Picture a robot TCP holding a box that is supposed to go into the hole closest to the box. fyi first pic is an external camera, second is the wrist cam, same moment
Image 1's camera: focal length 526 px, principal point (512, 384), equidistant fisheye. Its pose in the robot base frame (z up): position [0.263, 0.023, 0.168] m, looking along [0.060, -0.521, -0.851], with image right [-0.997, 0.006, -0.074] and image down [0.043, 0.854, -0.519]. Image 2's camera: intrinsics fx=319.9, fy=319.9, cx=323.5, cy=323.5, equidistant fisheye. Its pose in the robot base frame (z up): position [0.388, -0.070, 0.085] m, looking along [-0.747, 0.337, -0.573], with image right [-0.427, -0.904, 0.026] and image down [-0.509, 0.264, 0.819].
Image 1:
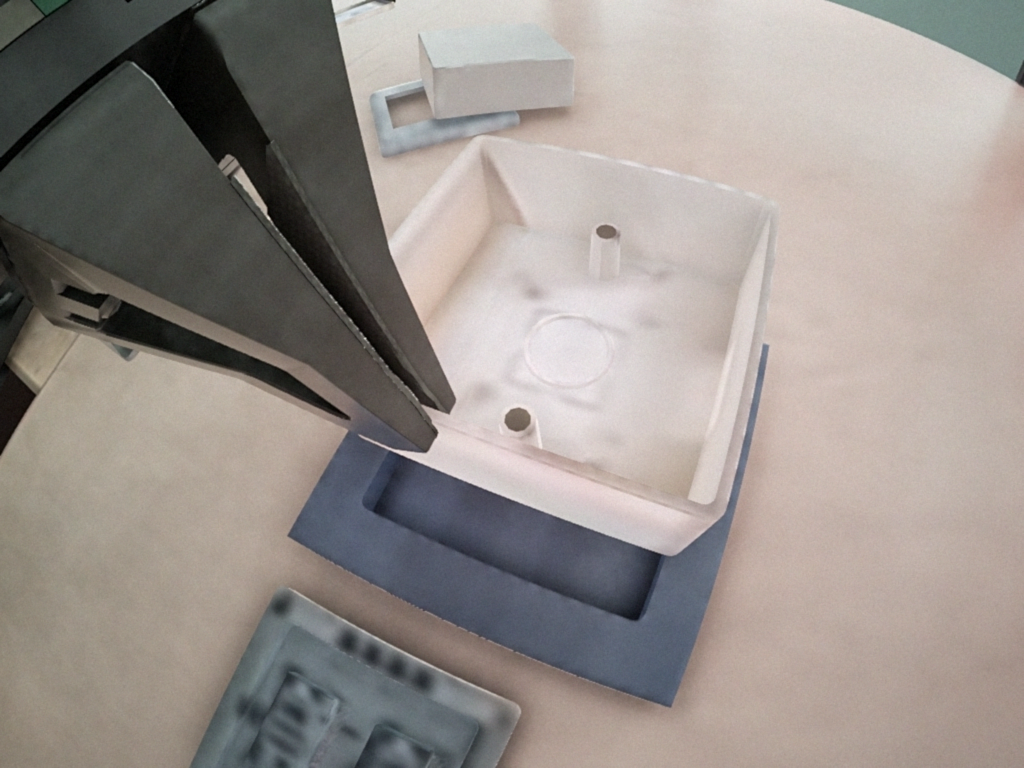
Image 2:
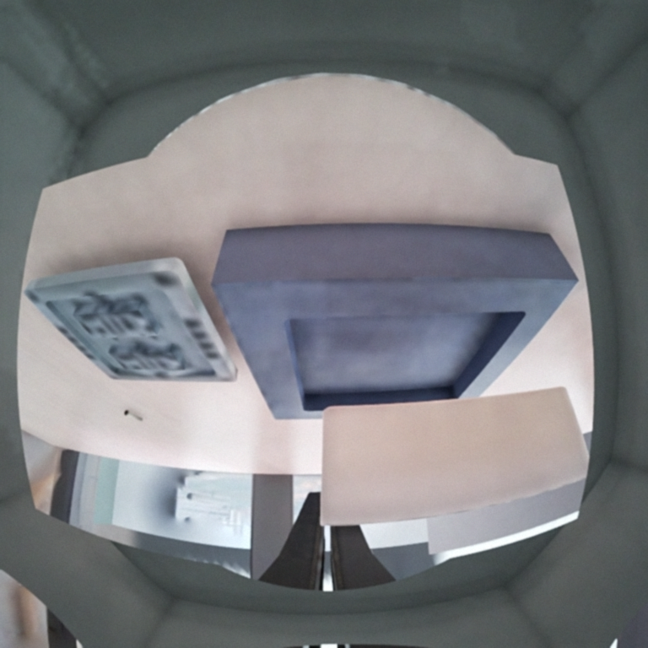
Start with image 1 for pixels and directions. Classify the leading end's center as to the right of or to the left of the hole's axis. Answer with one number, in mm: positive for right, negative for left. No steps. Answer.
4.6
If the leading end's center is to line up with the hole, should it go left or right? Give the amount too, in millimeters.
left, 4.6 mm
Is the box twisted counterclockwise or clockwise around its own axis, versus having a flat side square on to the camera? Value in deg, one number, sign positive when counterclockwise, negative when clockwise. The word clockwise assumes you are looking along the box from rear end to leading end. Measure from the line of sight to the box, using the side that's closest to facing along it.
-20
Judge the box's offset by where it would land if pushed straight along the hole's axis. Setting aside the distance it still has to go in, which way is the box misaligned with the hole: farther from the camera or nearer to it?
Farther
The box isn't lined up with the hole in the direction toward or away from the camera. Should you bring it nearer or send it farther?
Nearer
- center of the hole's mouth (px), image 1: (551, 433)
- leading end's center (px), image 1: (568, 353)
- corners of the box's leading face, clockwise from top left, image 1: (491, 218), (747, 286), (678, 560), (353, 435)
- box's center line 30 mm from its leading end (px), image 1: (568, 275)
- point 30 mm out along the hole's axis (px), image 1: (550, 380)
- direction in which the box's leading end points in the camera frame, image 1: [0.09, 0.51, 0.85]
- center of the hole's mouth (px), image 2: (396, 374)
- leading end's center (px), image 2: (428, 436)
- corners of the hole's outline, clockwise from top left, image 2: (282, 318), (528, 311), (455, 402), (303, 411)
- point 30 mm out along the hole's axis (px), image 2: (405, 440)
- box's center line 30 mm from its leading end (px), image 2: (436, 508)
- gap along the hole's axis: 29.1 mm
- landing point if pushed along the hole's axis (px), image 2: (417, 373)
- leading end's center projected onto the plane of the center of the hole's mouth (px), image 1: (566, 407)
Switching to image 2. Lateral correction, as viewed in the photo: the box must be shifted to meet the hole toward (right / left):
Left
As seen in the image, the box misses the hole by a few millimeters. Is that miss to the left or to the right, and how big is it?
To the right, 9.3 mm
